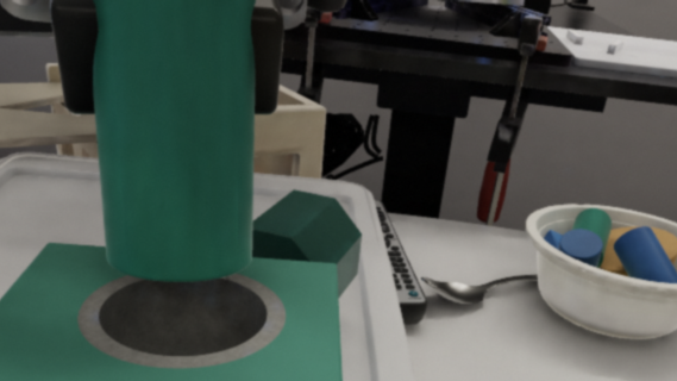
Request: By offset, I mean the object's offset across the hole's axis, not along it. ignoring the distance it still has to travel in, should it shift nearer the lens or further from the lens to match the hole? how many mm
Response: nearer the lens, 3.2 mm
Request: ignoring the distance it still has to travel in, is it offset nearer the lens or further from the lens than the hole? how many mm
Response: further from the lens, 3.2 mm
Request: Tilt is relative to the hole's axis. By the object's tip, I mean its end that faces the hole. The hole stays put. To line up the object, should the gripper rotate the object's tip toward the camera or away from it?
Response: Rotate the tip 7° away from the camera.
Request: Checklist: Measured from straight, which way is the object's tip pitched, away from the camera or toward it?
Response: The tip is pitched 7° toward the camera.
